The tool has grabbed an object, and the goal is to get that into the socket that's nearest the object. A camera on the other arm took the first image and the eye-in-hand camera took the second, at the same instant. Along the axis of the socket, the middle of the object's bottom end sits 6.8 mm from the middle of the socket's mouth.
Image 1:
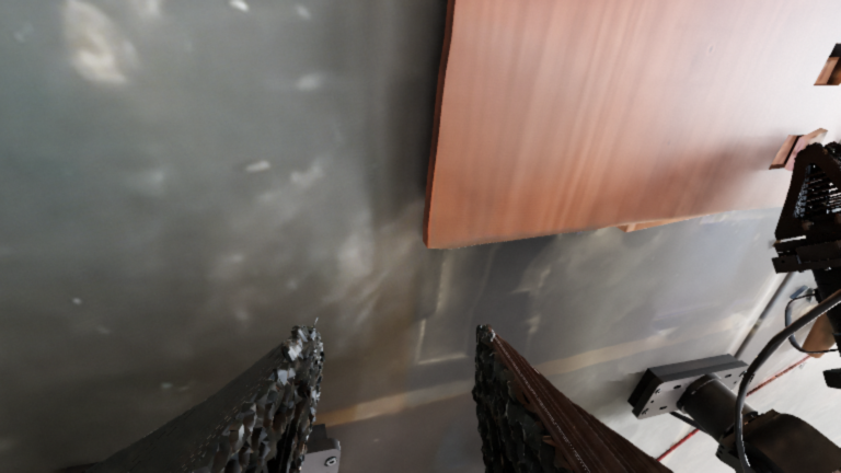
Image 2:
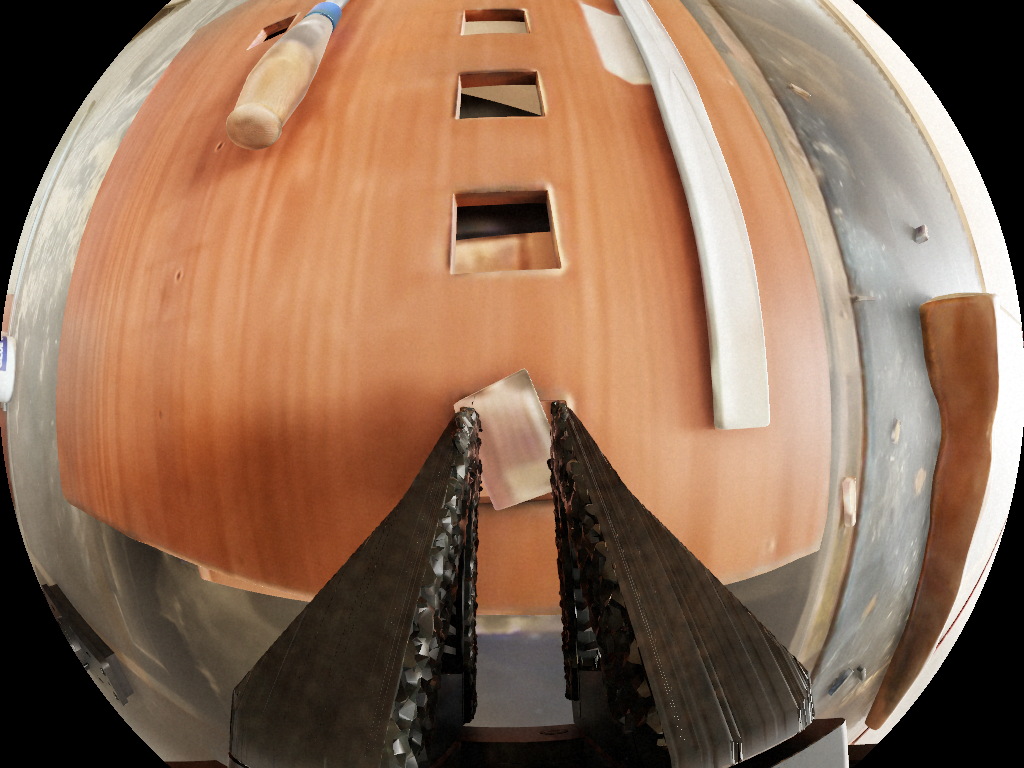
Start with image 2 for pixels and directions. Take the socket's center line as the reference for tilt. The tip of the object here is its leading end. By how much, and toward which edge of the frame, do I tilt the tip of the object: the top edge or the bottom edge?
7.3° toward the bottom edge

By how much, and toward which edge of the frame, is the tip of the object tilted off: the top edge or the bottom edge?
7.3° toward the top edge

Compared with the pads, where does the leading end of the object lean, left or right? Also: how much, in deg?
right, 0.4 degrees

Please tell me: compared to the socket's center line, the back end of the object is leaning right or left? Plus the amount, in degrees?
left, 1.0 degrees

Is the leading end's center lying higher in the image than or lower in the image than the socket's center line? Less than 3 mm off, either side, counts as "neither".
higher

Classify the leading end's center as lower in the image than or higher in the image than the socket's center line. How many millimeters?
higher, 4.5 mm
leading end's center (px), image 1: (801, 148)
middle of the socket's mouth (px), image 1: (790, 151)
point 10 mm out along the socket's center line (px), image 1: (803, 155)
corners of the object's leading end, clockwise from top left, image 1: (798, 136), (820, 127), (804, 160), (783, 169)
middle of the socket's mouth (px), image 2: (511, 452)
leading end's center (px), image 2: (511, 439)
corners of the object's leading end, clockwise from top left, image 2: (450, 398), (525, 367), (569, 476), (497, 504)
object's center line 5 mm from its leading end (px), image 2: (510, 443)
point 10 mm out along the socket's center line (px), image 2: (512, 456)
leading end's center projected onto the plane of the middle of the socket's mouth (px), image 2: (510, 437)
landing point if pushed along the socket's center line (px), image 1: (792, 146)
